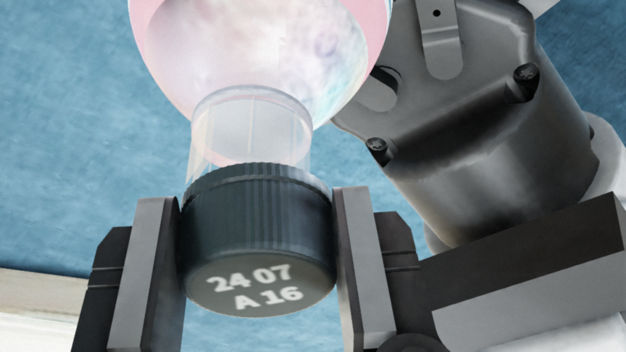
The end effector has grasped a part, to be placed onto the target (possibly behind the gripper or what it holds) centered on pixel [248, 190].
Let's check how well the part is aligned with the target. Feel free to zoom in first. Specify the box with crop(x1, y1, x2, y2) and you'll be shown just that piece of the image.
crop(160, 62, 450, 352)
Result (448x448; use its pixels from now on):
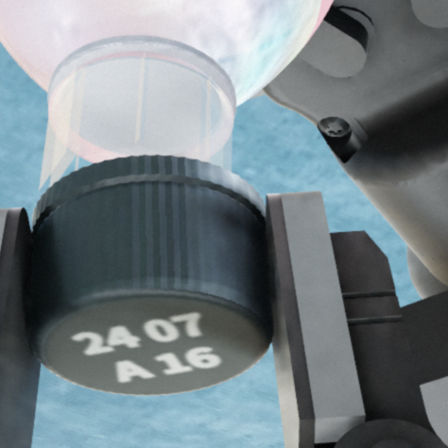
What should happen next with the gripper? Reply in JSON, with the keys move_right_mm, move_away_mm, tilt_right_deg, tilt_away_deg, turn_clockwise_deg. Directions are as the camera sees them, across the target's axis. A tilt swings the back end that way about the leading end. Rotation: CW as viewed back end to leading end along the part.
{"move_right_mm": -2.2, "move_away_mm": 0.4, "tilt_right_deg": -4, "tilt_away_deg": -1, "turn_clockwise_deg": 0}
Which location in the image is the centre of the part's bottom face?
[150, 222]
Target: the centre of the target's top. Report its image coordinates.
[135, 198]
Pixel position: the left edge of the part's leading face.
[31, 222]
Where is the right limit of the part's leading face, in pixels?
[266, 223]
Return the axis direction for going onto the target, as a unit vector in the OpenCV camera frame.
[0.00, -0.81, 0.59]
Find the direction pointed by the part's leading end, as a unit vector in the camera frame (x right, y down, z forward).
[-0.06, -0.82, 0.57]
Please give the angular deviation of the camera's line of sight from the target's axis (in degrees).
55 deg
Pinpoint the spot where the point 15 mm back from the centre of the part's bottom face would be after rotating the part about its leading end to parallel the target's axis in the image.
[145, 322]
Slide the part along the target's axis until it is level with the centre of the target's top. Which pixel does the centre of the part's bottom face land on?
[152, 197]
